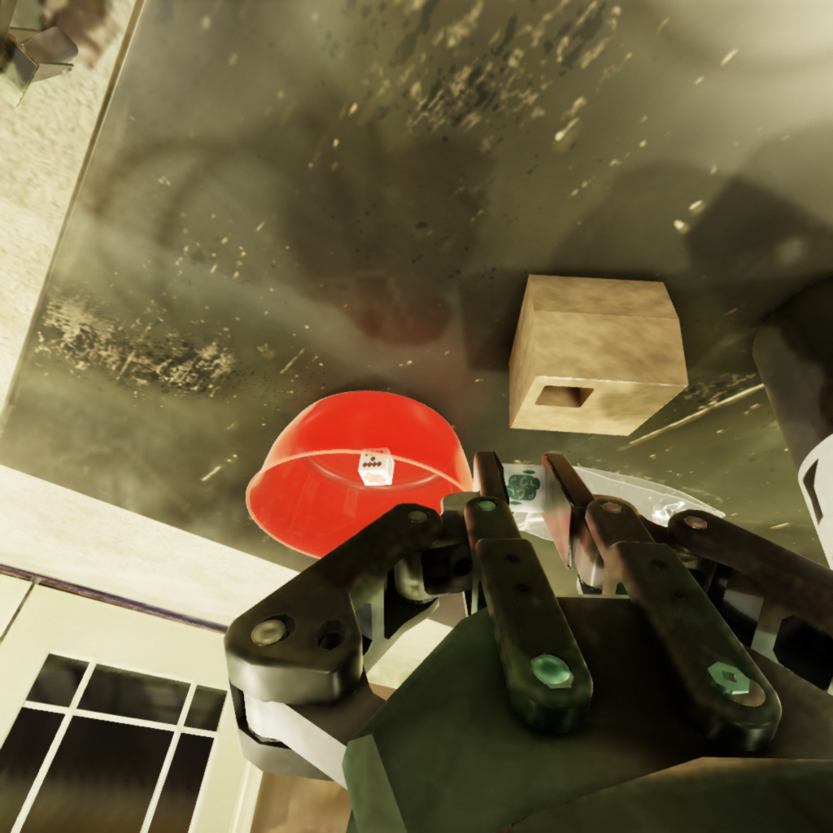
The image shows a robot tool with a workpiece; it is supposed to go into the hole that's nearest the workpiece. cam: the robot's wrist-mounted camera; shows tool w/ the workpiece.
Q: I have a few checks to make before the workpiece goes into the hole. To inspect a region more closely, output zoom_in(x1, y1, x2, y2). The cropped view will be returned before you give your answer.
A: zoom_in(390, 330, 600, 540)
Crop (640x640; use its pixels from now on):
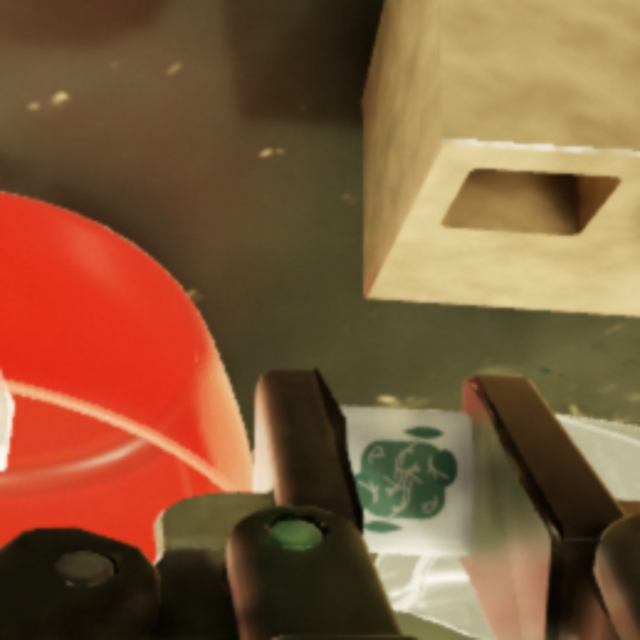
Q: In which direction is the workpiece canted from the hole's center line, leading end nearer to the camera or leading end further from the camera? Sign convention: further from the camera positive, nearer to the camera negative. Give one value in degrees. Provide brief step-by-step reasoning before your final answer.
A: If it were straight, the workpiece would be seen about 74° from end-on
It's seen about 84° from end-on
Its back end leans 84 - 74 = 10° further from the camera, so its leading end points nearer to the camera
Final answer: -10
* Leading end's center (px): (389, 414)
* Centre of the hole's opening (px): (527, 203)
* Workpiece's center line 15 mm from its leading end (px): (387, 545)
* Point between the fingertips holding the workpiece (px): (388, 453)
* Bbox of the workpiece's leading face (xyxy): [310, 403, 476, 423]
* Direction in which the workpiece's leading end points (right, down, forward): [0.05, -0.98, 0.19]
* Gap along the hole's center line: 26.3 mm
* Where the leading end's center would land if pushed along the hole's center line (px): (388, 206)
